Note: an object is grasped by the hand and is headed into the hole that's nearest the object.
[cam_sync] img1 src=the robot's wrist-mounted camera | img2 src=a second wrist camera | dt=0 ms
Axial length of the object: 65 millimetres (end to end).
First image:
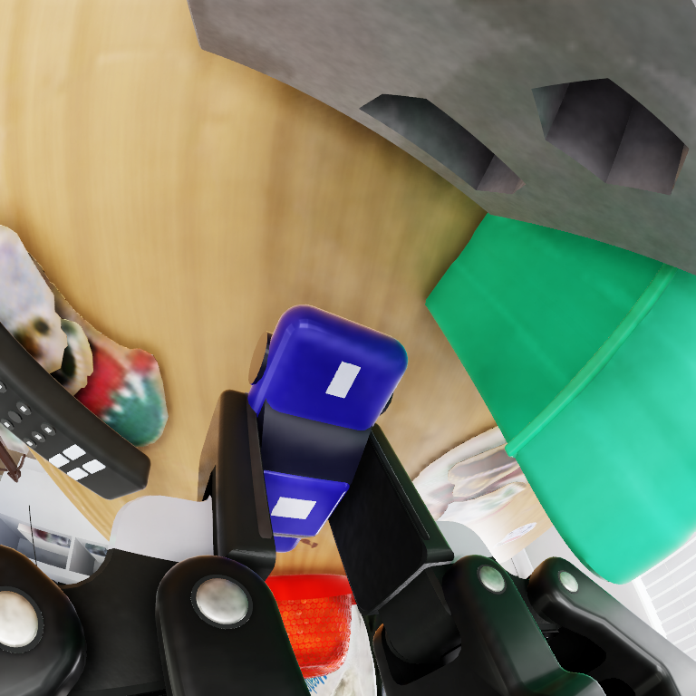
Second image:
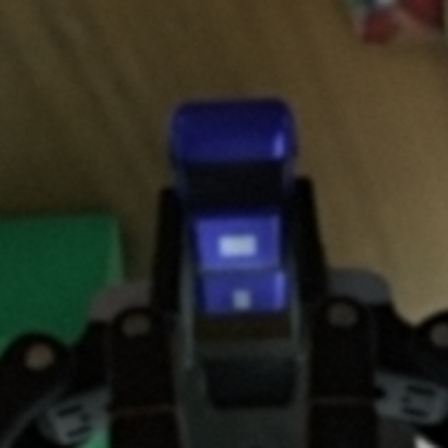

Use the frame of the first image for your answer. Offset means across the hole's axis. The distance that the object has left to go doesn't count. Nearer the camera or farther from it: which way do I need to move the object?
Nearer the camera.
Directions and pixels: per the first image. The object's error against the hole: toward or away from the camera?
Away
